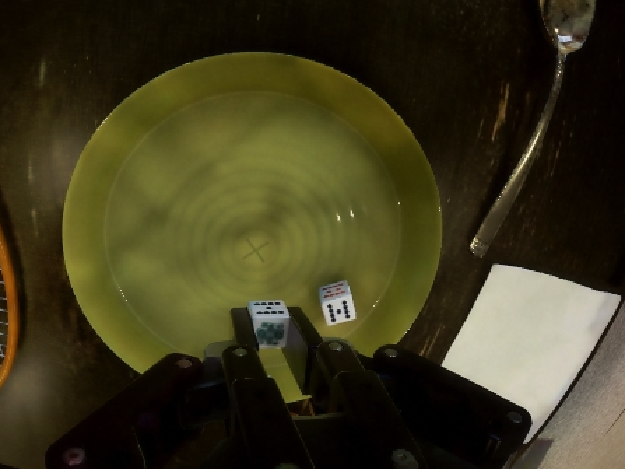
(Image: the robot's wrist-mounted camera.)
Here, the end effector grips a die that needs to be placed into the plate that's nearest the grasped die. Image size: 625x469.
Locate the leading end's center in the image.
(264, 315)

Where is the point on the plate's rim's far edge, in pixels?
(272, 398)

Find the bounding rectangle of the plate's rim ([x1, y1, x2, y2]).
[70, 60, 433, 399]

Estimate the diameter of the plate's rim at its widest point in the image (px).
363

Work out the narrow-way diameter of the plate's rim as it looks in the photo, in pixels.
337

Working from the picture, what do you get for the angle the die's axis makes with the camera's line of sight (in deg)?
32.7

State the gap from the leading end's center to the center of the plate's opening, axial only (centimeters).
1.9

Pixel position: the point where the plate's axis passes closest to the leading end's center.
(259, 281)

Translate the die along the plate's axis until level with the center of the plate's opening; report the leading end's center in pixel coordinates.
(261, 293)

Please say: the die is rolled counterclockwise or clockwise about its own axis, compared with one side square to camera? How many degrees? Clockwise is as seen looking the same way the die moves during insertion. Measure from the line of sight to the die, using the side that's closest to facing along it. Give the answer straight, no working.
19.7° clockwise

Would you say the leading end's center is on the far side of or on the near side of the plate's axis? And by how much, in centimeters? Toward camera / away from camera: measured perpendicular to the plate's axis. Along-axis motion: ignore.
1.7 cm to the far side

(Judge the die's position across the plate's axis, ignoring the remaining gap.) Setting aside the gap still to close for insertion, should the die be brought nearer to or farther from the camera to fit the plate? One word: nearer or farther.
nearer

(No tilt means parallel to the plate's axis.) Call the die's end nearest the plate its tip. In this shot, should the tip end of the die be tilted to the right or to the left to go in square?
It should be tilted to the right.

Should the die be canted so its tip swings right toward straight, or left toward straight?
Right
